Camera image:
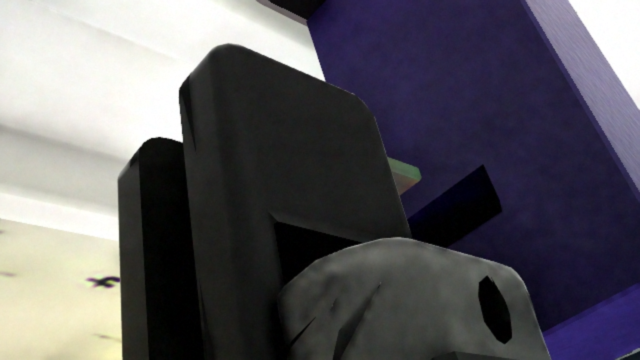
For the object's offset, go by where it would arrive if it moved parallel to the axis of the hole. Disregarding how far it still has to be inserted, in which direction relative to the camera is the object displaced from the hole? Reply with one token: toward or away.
away
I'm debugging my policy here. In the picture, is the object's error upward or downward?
Upward
